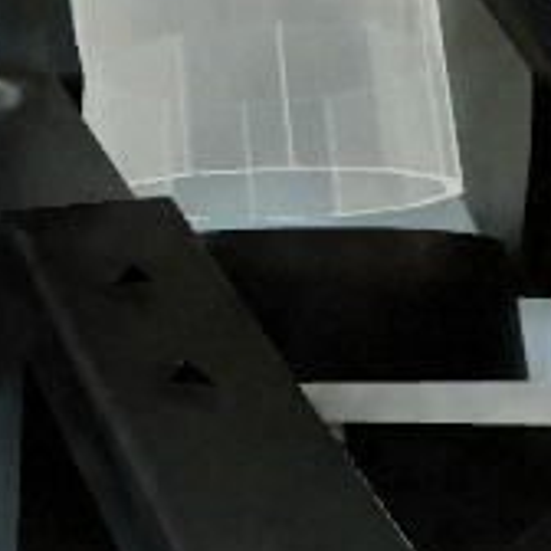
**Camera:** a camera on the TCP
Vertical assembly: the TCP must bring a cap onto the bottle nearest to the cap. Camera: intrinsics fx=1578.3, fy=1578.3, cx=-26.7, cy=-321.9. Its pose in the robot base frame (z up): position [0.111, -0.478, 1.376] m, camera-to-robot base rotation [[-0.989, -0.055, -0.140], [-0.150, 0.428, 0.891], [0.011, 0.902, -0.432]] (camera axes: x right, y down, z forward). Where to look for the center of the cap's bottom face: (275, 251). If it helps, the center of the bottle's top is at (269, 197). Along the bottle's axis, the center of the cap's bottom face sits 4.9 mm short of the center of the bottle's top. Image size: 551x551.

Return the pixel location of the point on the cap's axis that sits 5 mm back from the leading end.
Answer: (280, 310)
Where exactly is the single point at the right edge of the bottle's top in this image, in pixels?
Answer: (465, 190)
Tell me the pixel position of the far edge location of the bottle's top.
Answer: (271, 219)
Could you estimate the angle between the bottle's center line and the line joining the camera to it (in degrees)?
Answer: 83°
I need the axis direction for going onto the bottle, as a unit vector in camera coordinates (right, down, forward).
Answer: [-0.01, -0.90, 0.43]
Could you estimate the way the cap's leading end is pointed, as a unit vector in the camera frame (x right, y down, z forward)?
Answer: [-0.01, -0.91, 0.43]
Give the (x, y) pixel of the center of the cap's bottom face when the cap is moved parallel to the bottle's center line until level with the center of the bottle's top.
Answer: (270, 195)
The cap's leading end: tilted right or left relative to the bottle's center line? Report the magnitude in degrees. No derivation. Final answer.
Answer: 0°
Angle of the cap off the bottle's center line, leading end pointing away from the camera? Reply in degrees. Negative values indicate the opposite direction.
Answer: 0
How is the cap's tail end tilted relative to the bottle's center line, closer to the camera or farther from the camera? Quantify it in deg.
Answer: 0°
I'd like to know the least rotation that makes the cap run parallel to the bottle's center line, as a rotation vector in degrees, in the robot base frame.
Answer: [0, 0, 0]
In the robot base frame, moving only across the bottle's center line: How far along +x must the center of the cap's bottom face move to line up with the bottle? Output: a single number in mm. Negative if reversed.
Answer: -0.4
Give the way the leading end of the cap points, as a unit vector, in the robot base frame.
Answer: [0.00, -0.01, -1.00]
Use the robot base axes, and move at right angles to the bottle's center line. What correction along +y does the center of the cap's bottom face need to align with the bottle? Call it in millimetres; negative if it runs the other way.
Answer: 1.6
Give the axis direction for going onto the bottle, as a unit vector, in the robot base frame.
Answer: [0.00, 0.00, -1.00]
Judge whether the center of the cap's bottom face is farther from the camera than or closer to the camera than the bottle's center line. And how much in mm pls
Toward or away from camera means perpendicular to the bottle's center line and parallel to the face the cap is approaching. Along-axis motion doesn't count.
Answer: Can't tell exactly from this view: probably between 10.0 mm closer and 1.0 mm farther. A closer look or another angle would help.
